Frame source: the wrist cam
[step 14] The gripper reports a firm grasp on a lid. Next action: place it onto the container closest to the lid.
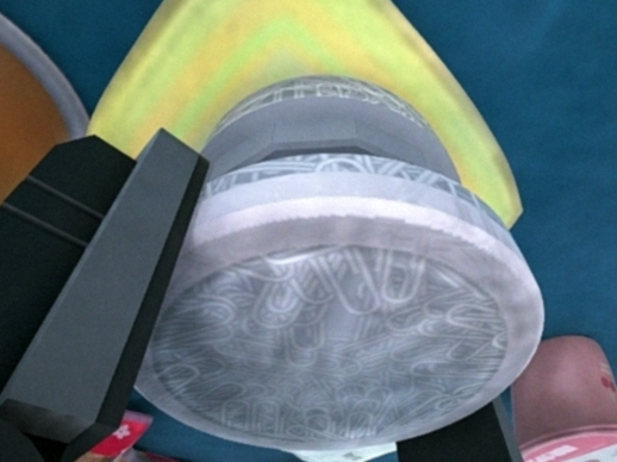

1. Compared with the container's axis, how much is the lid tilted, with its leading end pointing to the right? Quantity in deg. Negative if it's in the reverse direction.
-0.6

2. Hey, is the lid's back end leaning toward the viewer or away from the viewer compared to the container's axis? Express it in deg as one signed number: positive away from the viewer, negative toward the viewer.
-0.9

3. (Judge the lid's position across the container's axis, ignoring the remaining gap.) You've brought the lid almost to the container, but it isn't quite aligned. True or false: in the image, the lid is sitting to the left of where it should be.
False

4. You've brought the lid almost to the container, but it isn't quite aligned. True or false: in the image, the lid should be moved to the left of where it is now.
True

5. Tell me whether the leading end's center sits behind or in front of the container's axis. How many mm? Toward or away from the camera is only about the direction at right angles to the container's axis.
In front, 6 mm

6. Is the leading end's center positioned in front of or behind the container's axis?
In front
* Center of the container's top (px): (326, 255)
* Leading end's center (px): (332, 318)
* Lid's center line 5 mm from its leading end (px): (333, 343)
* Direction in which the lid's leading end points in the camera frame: [-0.06, -0.68, 0.73]

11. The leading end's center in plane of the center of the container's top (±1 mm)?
No
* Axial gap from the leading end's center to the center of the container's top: 21 mm
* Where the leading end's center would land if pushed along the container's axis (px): (330, 235)
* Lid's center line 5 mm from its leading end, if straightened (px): (332, 343)
